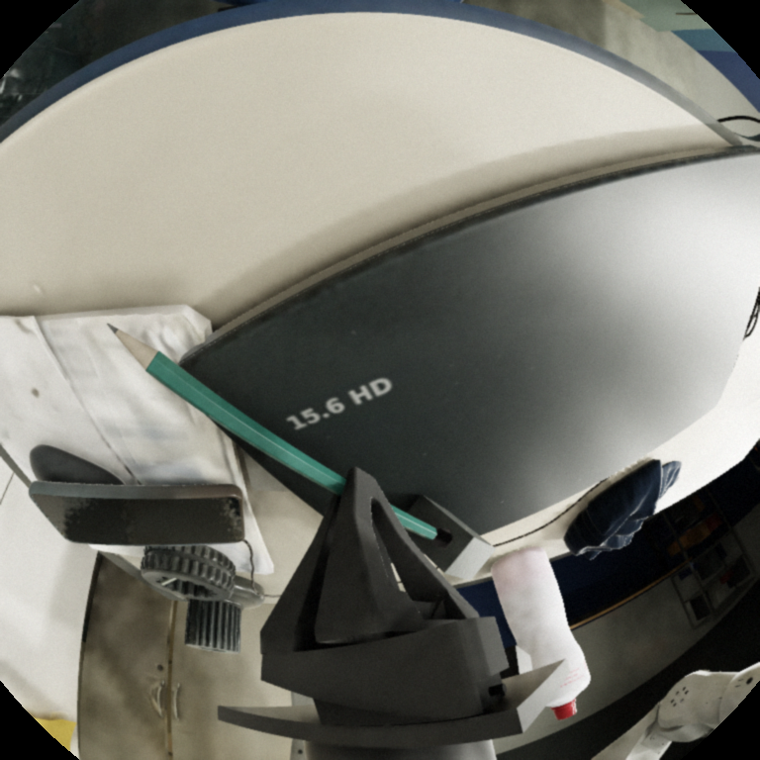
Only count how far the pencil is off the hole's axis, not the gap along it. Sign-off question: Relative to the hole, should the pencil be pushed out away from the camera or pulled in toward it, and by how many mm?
In toward the camera, 1.9 mm
